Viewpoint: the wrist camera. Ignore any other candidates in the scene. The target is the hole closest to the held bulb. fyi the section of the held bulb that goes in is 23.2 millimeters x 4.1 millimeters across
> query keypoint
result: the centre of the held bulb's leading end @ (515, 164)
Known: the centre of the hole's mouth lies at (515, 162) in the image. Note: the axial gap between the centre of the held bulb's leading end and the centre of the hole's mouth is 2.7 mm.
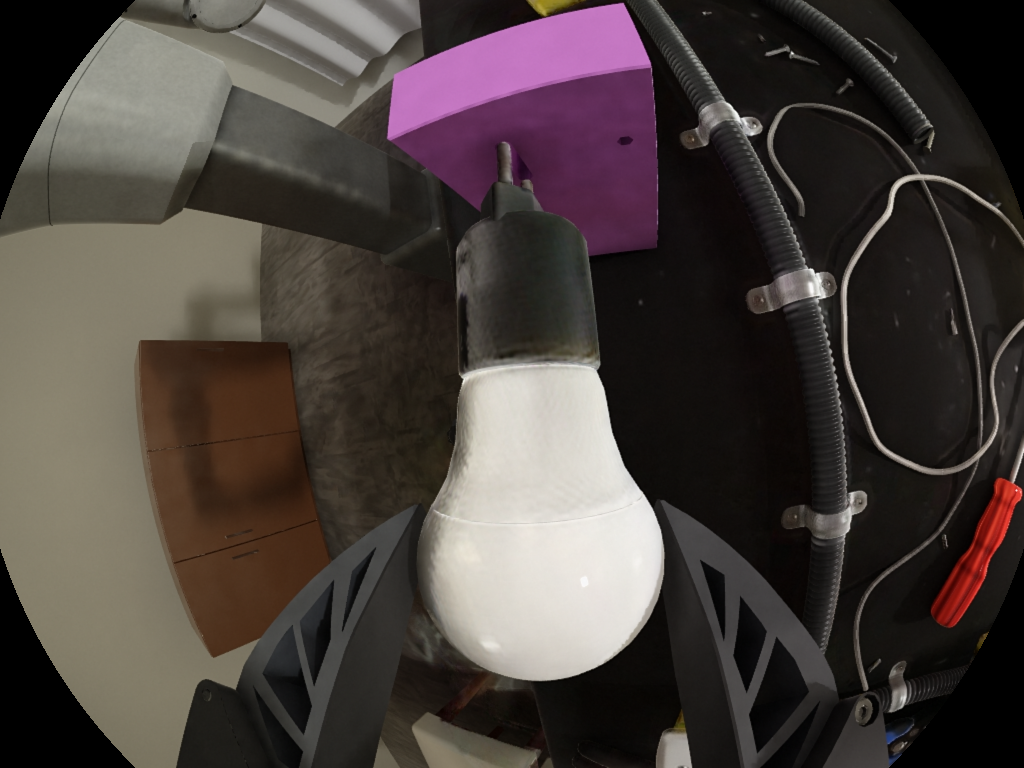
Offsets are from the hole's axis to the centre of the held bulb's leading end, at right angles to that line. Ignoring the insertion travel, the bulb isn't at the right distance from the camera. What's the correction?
Move it farther from the camera.
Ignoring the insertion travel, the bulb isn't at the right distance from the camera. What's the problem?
It's too close to the camera.
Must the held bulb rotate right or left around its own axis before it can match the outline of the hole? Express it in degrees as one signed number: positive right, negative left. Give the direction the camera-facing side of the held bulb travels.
0
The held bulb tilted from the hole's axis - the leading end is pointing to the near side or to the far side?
Far side
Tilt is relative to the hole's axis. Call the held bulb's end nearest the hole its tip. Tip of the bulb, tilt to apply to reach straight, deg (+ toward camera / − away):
8°
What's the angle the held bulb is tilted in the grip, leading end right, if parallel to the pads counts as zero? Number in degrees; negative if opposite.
-2
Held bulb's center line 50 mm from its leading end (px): (527, 323)
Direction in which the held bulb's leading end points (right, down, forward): [-0.06, -0.99, 0.13]
